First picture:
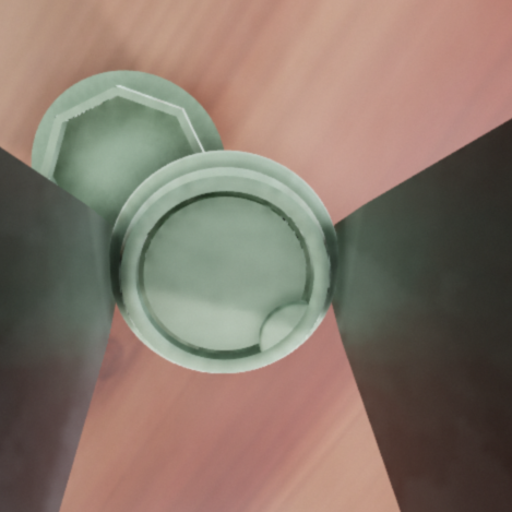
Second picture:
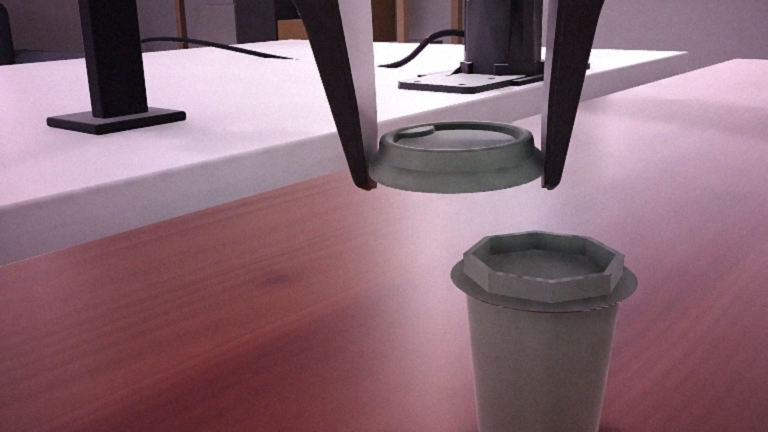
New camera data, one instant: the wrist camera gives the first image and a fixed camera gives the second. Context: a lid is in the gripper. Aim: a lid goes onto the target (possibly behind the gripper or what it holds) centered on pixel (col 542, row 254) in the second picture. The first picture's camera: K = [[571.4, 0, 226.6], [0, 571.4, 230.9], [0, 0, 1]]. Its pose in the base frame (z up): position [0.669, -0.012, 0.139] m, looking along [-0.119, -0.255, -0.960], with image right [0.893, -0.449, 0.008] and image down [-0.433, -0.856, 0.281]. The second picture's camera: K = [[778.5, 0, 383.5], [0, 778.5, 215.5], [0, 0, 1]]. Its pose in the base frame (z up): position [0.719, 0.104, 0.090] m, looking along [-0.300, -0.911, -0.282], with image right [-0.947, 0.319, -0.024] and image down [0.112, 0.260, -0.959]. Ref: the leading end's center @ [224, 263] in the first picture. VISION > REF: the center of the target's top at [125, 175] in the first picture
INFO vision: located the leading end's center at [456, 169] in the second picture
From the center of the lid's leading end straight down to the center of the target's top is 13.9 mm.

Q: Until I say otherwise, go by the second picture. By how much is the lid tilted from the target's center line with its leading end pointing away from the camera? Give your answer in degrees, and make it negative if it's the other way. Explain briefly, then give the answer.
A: Leading end at [456, 169]
10 mm back along its center line: [455, 121]
If it were straight, that would be at [456, 121]
The difference has a component of 0.2 px nearer to the camera
At about 0.87 px/mm, that's 0.2 / 0.87 = 0.2 mm
Its tail end leans asin(0.2 / 10) = 1° that way, so its leading end points further from the camera
Answer: 1
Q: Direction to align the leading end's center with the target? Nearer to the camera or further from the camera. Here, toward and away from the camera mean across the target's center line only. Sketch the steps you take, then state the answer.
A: The second picture: leading end at [456, 169], target at [542, 254]
The first picture: leading end at [224, 263], target at [125, 175]
Let g be the gap along the axis, d the offset away from the second picture's camera, and s the offset to the right in the second picture
s ≈ -17.3 mm
In the second picture it looks 16.5 mm out along the axis: 0.95 g + 0.33 d + 0.02 s = 16.5
In the first picture it looks 20.5 mm across the axis (right is positive): 0.67 d - 0.75 s = 20.5
Solving: g = 13.8 mm, d = 11.2 mm
Answer: nearer
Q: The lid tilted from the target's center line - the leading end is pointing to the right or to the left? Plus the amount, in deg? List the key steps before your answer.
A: Leading end at [456, 169]
10 mm back along its center line: [455, 121]
If it were straight, that would be at [456, 121]
The difference has a component of 1.0 px to the left
At about 4.98 px/mm, that's 1.0 / 4.98 = 0.2 mm
Its tail end leans asin(0.2 / 10) = 1° that way, so its leading end points to the right
Answer: 1° right
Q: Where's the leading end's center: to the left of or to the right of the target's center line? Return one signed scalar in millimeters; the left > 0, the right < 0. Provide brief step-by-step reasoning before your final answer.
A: Leading end at [456, 169], target at [542, 254]
Gap along the axis ≈ 13.9 mm
Pushed straight on, it lands at [456, 234]
Its miss has a component of 86.9 px to the left
Scale that way ≈ 5.01 px/mm
Offset = 86.9 / 5.01 = 17.3 mm
Answer: 17.3
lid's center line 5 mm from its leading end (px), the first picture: [225, 274]
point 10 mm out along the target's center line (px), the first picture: [115, 187]
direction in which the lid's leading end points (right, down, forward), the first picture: [-0.03, -0.26, 0.97]
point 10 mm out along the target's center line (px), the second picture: [544, 204]
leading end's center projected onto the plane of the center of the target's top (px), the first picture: [223, 238]
